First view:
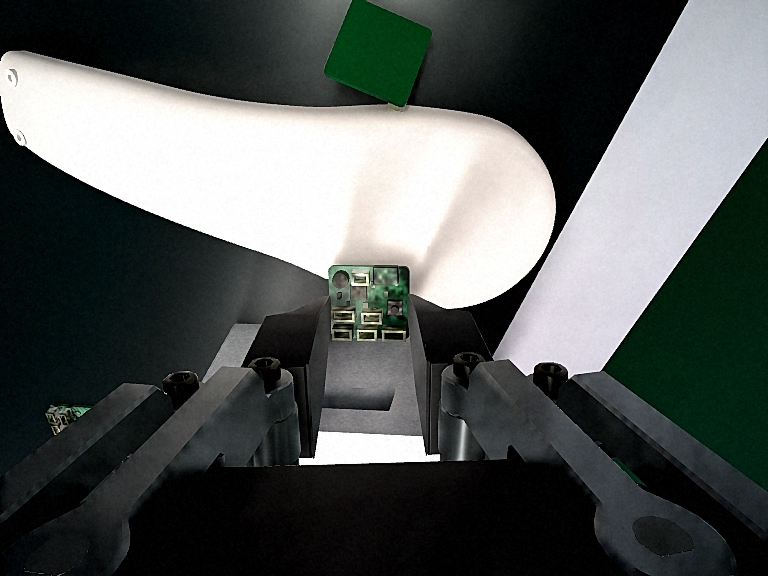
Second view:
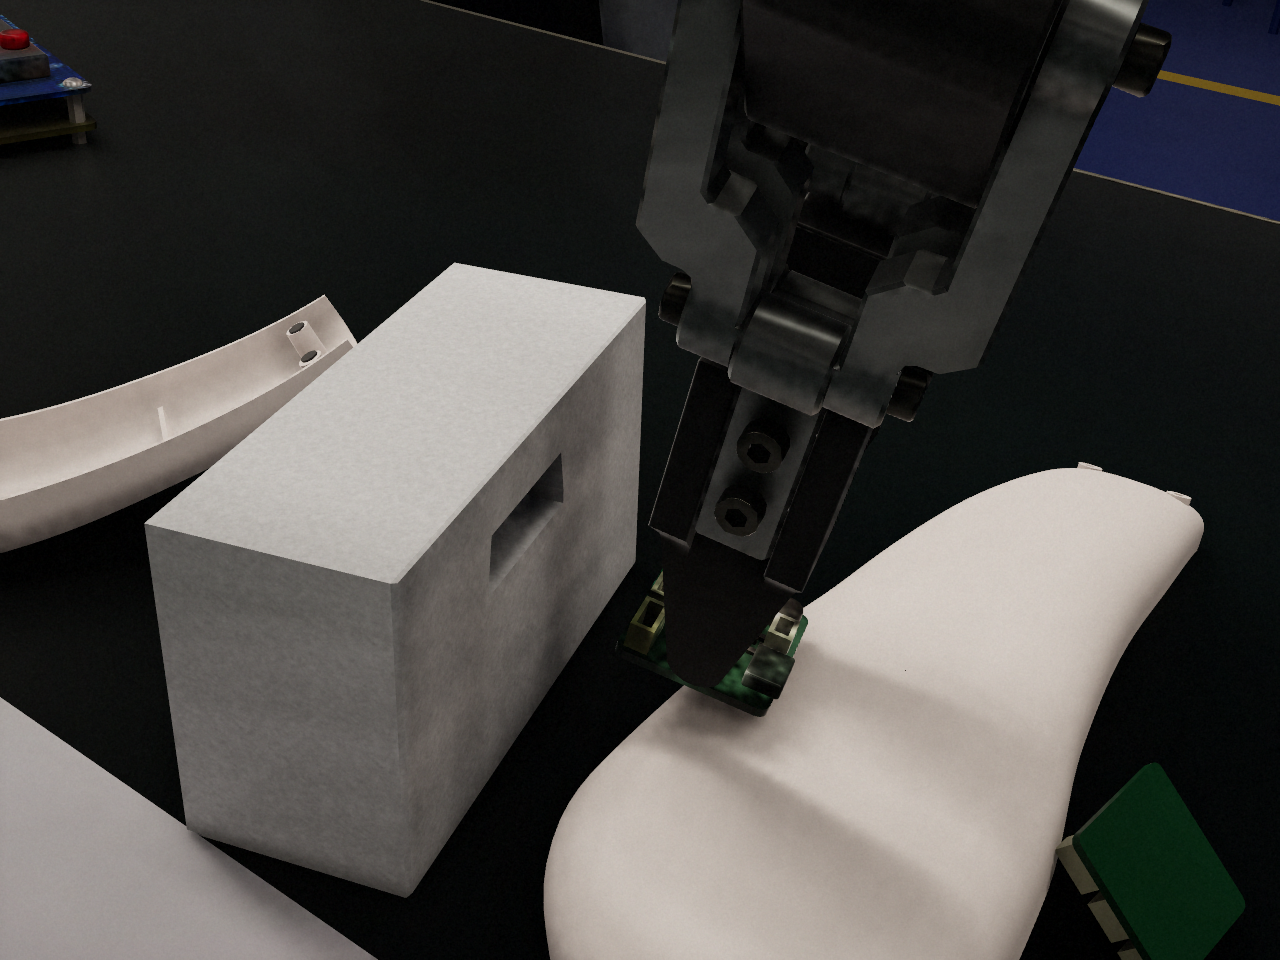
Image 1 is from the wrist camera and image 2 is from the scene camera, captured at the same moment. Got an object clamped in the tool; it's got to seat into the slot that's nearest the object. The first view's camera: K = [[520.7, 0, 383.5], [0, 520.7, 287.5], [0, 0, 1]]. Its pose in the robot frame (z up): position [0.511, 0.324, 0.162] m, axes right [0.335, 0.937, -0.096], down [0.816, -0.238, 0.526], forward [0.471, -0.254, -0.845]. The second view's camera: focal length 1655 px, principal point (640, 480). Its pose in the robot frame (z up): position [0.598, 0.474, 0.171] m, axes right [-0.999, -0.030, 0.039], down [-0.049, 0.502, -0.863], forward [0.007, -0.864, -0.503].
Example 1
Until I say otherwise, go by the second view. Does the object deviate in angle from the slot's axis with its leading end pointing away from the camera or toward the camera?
Toward

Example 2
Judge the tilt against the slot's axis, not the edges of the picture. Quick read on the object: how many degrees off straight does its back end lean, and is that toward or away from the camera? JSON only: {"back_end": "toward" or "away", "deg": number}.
{"back_end": "away", "deg": 8}

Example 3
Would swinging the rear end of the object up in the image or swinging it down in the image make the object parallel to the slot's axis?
Up

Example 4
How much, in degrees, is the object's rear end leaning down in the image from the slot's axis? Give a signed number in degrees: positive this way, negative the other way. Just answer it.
+10

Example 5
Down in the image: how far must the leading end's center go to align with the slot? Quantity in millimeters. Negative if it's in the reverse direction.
-6

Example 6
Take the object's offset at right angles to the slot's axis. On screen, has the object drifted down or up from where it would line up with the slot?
Down

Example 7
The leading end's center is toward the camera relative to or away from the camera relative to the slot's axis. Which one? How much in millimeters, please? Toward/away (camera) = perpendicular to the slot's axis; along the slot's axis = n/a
4 mm toward

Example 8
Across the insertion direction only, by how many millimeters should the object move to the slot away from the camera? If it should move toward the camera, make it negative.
+4 mm

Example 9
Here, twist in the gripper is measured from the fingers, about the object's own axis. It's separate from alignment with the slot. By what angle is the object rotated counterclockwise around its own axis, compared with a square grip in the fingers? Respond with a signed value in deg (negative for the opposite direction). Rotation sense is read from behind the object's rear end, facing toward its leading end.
-7
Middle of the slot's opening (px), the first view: (350, 398)
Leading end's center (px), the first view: (369, 340)
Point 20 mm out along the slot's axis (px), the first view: (346, 349)
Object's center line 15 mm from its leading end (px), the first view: (368, 293)
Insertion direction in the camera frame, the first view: [0.02, 0.85, 0.53]
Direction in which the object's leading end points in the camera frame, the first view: [0.01, 0.94, 0.33]
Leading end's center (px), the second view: (645, 592)
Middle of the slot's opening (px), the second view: (527, 520)
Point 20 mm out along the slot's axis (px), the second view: (653, 548)
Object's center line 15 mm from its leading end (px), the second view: (740, 633)
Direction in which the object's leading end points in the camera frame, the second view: [-0.91, -0.38, 0.15]
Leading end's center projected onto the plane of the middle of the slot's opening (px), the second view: (509, 560)
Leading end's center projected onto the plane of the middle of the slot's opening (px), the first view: (372, 392)
